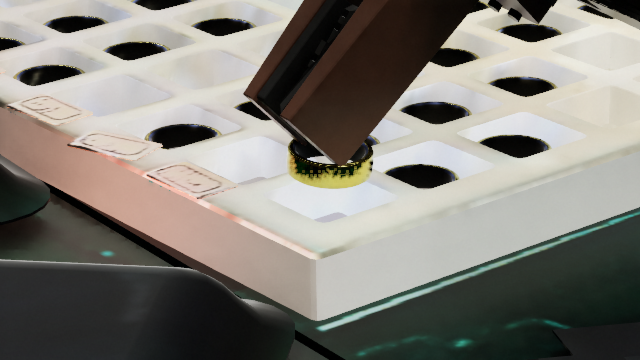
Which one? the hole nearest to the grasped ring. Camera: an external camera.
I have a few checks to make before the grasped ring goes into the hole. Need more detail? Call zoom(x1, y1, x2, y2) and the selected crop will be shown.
zoom(220, 50, 440, 270)
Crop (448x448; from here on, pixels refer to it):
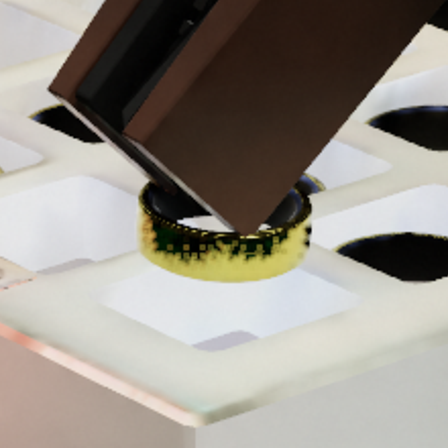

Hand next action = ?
Tilt the grasped ring's tail end 4° left and 3° farther from the camera, pivoting on its leading end. Then push it straight in.

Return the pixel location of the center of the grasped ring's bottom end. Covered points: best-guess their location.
(222, 248)

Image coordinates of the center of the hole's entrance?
(225, 297)

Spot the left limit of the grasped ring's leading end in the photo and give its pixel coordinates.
(134, 244)

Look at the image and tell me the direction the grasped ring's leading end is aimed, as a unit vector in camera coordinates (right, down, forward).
[-0.05, 0.91, 0.42]

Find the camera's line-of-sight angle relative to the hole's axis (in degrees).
68°

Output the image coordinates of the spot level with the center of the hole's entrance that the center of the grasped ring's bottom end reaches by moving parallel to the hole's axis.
(223, 297)
